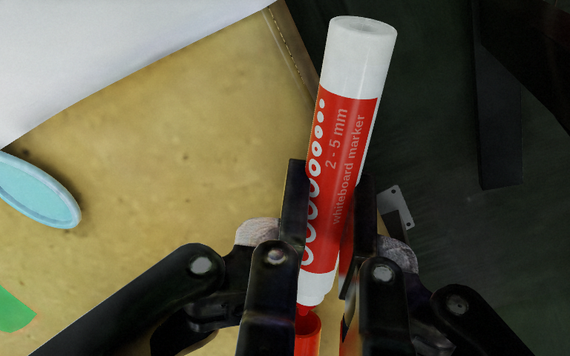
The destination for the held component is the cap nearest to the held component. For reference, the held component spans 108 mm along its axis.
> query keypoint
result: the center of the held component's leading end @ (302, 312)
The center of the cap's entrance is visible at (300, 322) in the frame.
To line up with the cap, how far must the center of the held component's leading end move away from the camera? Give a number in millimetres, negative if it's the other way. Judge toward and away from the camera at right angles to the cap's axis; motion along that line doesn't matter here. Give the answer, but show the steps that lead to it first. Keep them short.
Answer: Leading end at (302, 312), cap at (300, 322)
Gap along the axis ≈ 6.9 mm
Pushed straight in, it lands at (301, 326)
Its miss has a component of 4.2 px toward the camera
Scale that way ≈ 1.9 px/mm
Offset = 4.2 / 1.9 = 2.2 mm
Answer: +2.2
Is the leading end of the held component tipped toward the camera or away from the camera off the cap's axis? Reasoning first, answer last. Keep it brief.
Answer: Leading end at (302, 312)
50 mm back along its center line: (326, 203)
If it were straight, that would be at (316, 199)
The difference has a component of 2.5 px toward the camera
At about 1.58 px/mm, that's 2.5 / 1.58 = 1.6 mm
Its rear end leans asin(1.6 / 50) = 2° that way, so its leading end points away from the camera
Answer: Away
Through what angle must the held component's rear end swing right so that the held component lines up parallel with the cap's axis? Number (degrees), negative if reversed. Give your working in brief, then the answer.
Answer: Leading end at (302, 312)
50 mm back along its center line: (326, 203)
If it were straight, that would be at (316, 199)
The difference has a component of 9.9 px right
At about 3.08 px/mm, that's 9.9 / 3.08 = 3.2 mm
Its rear end leans asin(3.2 / 50) = 4° that way, so its leading end points left
Answer: -4
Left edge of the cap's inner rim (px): (282, 319)
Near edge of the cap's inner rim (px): (298, 335)
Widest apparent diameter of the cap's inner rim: 35 px
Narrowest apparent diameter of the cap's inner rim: 25 px
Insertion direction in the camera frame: [-0.07, 0.87, 0.48]
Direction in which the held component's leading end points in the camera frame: [-0.13, 0.85, 0.51]
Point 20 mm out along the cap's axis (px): (305, 281)
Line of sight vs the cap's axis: 46°
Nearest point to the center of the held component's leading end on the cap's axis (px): (301, 308)
